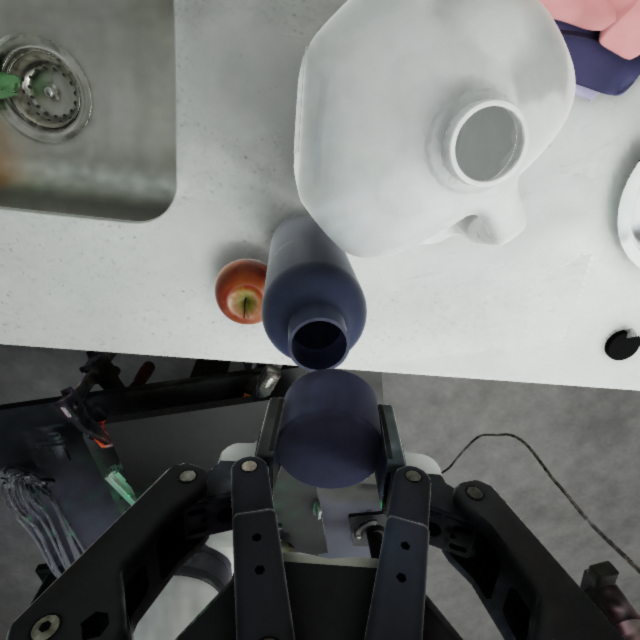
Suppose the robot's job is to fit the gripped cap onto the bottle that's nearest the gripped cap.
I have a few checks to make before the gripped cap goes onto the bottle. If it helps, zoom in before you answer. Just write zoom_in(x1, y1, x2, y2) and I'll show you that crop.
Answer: zoom_in(230, 300, 480, 550)
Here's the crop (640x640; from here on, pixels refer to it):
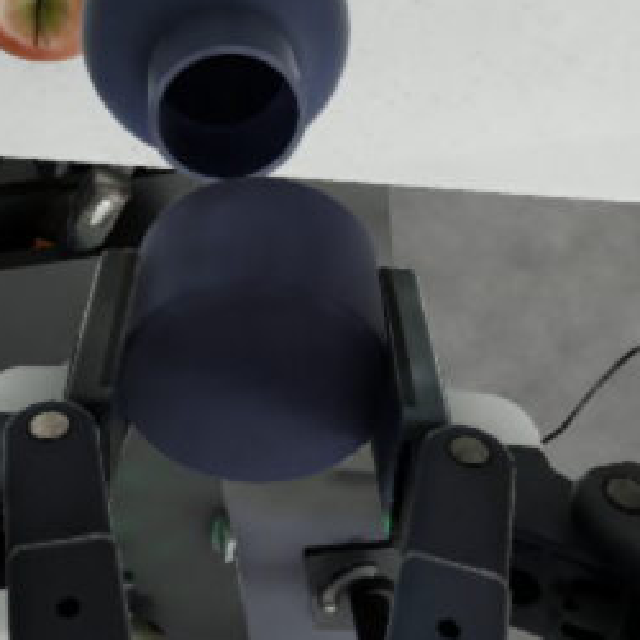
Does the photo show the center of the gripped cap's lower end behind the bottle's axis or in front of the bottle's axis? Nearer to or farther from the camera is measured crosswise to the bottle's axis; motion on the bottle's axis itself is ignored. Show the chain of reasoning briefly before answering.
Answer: Leading end at (258, 273), bottle at (228, 117)
Gap along the axis ≈ 61.8 mm
Pushed straight on, it lands at (232, 107)
Its miss has a component of 9.5 px toward the viewer
Scale that way ≈ 3.86 px/mm
Offset = 9.5 / 3.86 = 2.5 mm
Final answer: In front
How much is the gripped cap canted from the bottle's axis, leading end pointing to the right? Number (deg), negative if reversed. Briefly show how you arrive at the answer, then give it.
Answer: Leading end at (258, 273)
20 mm back along its center line: (255, 355)
If it were straight, that would be at (269, 350)
The difference has a component of 14.6 px to the left
At about 6.32 px/mm, that's 14.6 / 6.32 = 2.3 mm
Its tail end leans asin(2.3 / 20) = 7° that way, so its leading end points to the right
Final answer: 7
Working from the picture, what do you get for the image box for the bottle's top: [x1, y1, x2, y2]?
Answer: [148, 45, 306, 185]
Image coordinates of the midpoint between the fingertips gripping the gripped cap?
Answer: (256, 303)
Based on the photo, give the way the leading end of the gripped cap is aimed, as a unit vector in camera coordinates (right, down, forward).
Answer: [0.04, -0.47, 0.88]
